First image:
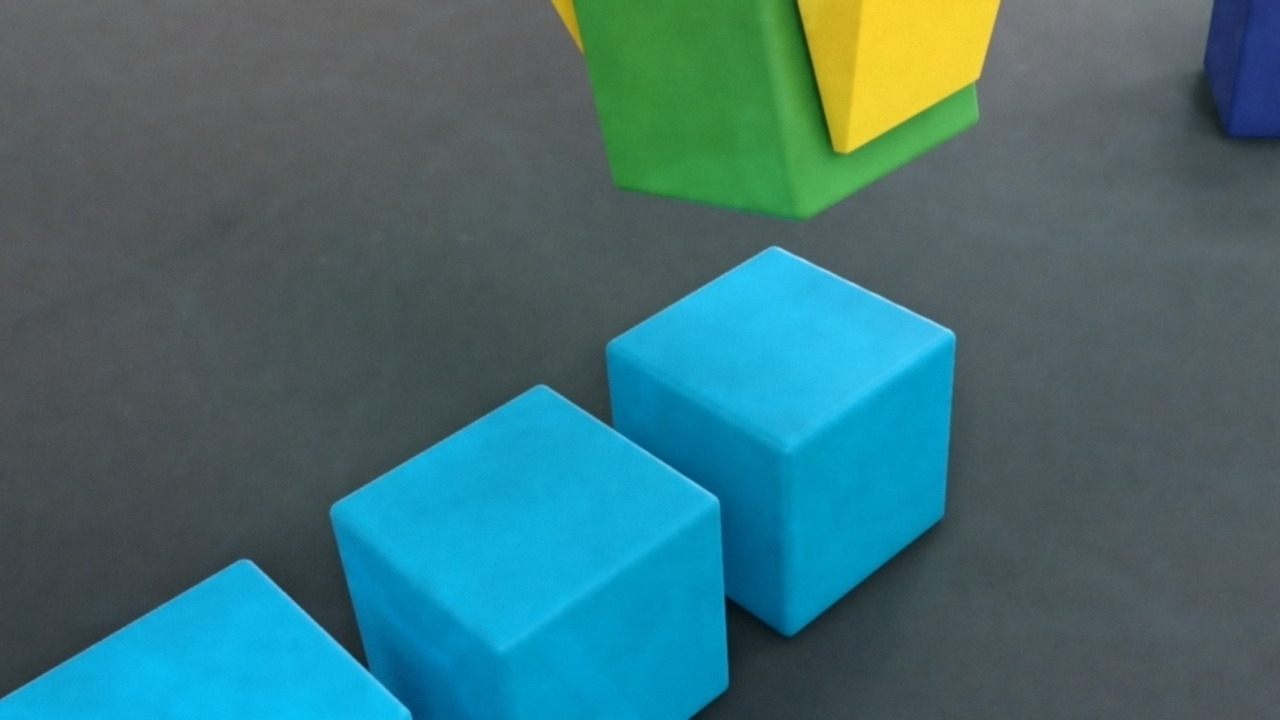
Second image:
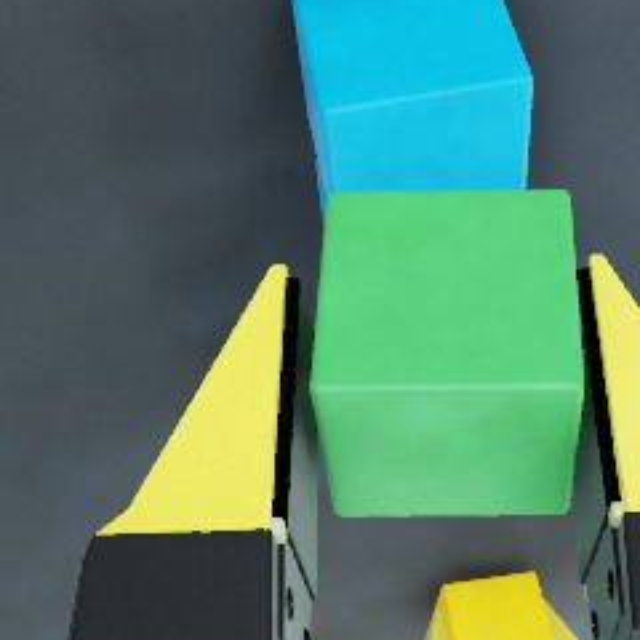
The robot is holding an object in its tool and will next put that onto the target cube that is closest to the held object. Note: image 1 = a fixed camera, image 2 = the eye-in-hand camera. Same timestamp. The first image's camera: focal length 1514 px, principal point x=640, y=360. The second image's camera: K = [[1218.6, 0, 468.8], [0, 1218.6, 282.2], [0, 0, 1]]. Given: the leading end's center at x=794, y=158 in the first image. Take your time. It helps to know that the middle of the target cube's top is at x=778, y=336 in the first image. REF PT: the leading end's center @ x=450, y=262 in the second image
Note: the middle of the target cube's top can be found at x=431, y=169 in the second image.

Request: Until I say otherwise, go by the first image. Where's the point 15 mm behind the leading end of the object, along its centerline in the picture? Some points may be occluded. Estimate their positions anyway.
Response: x=771, y=28
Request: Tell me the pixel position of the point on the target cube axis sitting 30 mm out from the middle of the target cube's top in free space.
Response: x=774, y=108
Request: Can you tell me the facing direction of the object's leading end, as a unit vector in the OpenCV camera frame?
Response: [0.21, 0.88, 0.42]
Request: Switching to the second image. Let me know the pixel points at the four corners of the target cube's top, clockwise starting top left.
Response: x=319, y=113, x=536, y=77, x=526, y=217, x=337, y=252
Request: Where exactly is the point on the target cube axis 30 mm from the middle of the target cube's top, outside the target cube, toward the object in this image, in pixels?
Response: x=480, y=335
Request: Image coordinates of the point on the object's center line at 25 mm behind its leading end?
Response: x=449, y=424
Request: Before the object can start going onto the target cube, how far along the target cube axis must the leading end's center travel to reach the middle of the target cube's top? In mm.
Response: 21.1 mm
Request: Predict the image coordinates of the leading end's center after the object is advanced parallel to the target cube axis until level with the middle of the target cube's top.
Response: x=417, y=148
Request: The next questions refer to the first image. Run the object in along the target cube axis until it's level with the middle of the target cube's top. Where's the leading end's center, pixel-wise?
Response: x=796, y=311
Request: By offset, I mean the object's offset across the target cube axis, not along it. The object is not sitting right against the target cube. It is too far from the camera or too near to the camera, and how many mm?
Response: Too far from the camera, by 5.0 mm.
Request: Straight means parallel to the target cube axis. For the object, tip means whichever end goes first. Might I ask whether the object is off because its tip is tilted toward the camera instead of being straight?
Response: Yes
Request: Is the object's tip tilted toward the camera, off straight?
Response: Yes.
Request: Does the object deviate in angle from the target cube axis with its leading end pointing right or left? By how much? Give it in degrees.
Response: right, 9°
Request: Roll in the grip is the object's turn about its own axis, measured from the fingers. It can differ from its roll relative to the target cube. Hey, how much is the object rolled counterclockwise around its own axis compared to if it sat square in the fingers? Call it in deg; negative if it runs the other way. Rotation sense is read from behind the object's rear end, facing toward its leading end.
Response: 0
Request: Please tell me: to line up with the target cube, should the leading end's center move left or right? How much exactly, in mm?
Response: left, 2.1 mm
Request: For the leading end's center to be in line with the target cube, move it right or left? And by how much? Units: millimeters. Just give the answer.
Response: left, 2.1 mm
